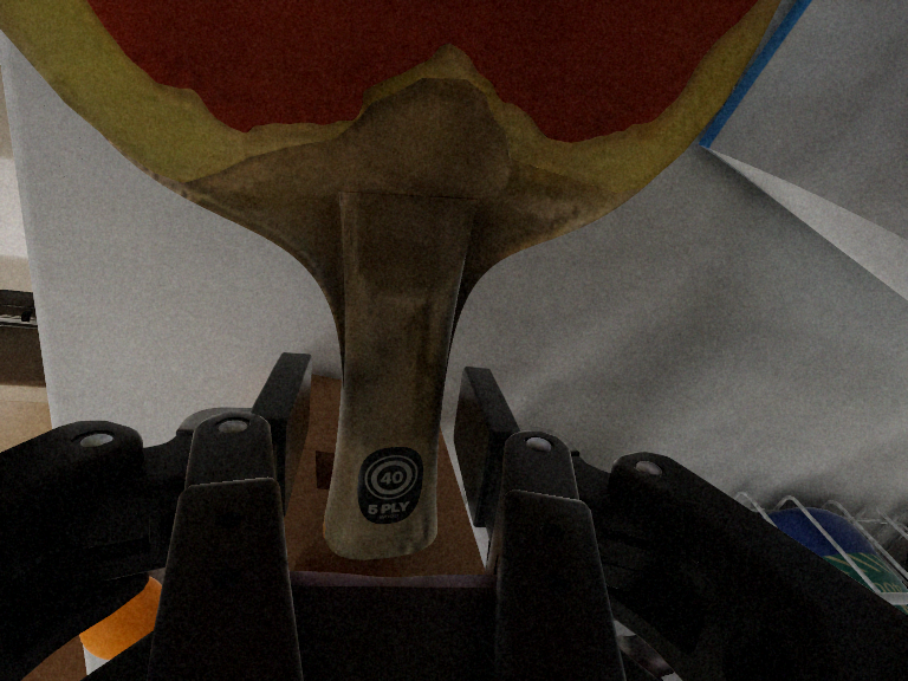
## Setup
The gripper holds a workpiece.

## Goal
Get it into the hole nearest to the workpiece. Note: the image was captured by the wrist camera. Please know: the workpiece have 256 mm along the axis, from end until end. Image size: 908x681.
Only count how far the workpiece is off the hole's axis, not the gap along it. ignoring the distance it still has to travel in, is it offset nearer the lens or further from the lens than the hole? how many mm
further from the lens, 6 mm
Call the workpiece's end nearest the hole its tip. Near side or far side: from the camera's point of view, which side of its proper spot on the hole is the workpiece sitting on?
Far side
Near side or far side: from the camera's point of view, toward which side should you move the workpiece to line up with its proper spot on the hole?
Near side
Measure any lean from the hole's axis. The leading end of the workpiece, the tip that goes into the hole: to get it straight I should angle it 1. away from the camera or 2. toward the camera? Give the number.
2
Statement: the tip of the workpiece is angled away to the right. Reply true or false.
true
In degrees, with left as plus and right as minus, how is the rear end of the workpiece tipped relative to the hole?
+15°
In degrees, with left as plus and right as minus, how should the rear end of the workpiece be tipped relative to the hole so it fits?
-15°
